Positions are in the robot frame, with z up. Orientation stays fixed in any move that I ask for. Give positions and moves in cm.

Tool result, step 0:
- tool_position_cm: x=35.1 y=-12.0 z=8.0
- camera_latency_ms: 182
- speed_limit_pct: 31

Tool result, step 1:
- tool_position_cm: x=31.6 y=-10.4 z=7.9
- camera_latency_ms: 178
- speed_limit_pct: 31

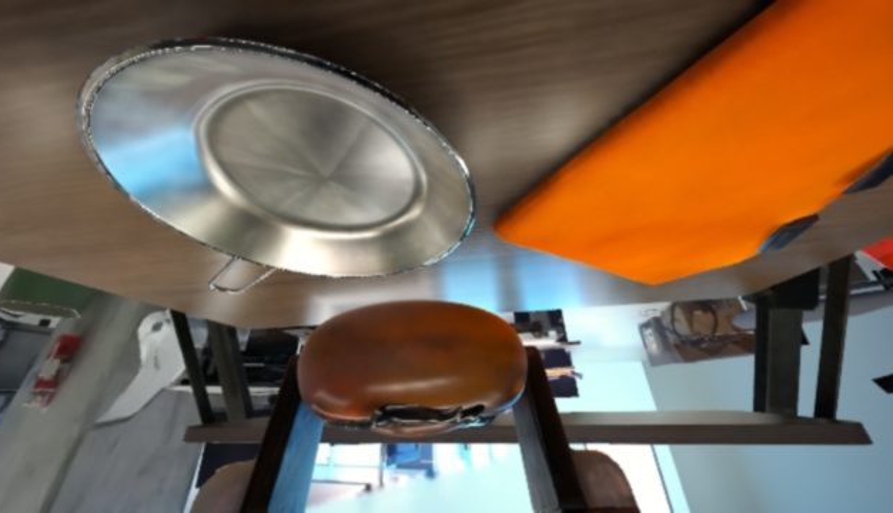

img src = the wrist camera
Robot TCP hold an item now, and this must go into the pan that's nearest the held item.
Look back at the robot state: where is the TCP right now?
x=31.6 y=-10.4 z=7.9
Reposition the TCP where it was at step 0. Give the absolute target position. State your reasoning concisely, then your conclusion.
Now at x=31.6 y=-10.4 z=7.9
Move by x=3.5 y=-1.6 z=0.1
x: 31.6 + 3.5 = 35.1
y: -10.4 - 1.6 = -12.0
z: 7.9 + 0.1 = 8.0
Final answer: x=35.1 y=-12.0 z=8.0
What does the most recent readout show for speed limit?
31%
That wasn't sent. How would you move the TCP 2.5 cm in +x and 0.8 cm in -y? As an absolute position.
x=34.1 y=-11.2 z=7.9
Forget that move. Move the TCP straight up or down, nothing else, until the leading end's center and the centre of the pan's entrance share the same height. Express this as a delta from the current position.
x=0.0 y=0.0 z=-5.1
